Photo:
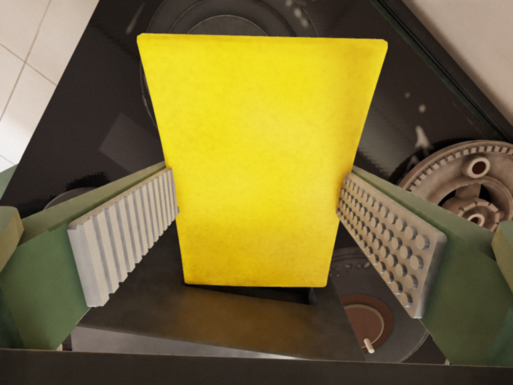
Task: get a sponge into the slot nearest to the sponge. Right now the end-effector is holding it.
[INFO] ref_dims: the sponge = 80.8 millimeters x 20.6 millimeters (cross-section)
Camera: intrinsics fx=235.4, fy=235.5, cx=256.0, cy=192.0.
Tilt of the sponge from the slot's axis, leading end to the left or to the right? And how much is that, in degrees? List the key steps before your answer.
Leading end at (255, 273)
50 mm back along its center line: (257, 203)
If it were straight, that would be at (271, 195)
The difference has a component of 11.9 px to the left
At about 1.95 px/mm, that's 11.9 / 1.95 = 6.1 mm
Its tail end leans asin(6.1 / 50) = 7° that way, so its leading end points to the right
Answer: right, 7°
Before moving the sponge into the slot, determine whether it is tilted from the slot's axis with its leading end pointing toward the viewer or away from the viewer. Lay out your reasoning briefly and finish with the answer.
If it were straight, the sponge would be seen about 53° from end-on
It's seen about 41° from end-on
Its tail end leans 53 - 41 = 12° toward the viewer, so its leading end points away from the viewer
Answer: away
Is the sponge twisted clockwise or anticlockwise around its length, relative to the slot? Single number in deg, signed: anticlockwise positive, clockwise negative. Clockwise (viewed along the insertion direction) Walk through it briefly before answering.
Across its leading end, its midline runs from (188, 272) to (322, 275)
Matched to the slot, that would run from (189, 270) to (322, 276)
So it's rolled about 1° anticlockwise
Answer: 1
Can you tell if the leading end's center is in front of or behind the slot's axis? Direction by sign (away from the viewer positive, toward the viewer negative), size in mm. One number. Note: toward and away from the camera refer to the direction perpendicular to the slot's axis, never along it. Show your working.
Leading end at (255, 273), slot at (250, 283)
Gap along the axis ≈ 10.0 mm
Pushed straight in, it lands at (252, 287)
Its miss has a component of 2.8 px toward the viewer
Scale that way ≈ 1.11 px/mm
Offset = 2.8 / 1.11 = 2.5 mm
Answer: -2.5
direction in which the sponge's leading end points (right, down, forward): [-0.02, 0.86, 0.50]
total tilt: 15°
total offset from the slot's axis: 3.1 mm
